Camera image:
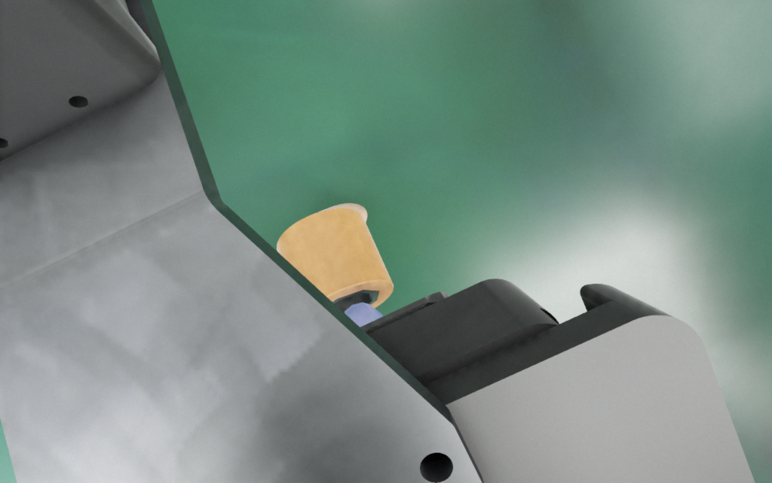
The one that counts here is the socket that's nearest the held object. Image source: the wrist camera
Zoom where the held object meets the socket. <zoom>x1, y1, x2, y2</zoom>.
<zoom>300, 270, 400, 370</zoom>
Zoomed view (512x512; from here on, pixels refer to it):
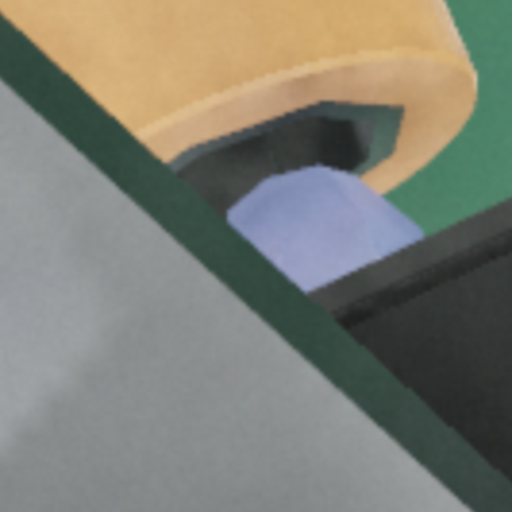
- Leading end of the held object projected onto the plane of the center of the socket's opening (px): (282,178)
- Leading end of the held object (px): (293,207)
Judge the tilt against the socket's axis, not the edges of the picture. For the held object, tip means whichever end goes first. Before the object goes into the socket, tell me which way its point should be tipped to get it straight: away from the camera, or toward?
Toward
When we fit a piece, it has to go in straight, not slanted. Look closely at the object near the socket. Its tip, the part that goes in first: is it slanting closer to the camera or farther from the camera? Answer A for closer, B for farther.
B
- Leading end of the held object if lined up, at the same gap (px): (261,213)
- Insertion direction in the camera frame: [-0.38, -0.83, 0.41]
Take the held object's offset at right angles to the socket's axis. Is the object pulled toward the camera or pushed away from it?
pushed
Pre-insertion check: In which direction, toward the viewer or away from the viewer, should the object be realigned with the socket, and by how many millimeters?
Toward the viewer, 1.7 mm
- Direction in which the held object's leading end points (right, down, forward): [-0.31, -0.72, 0.61]
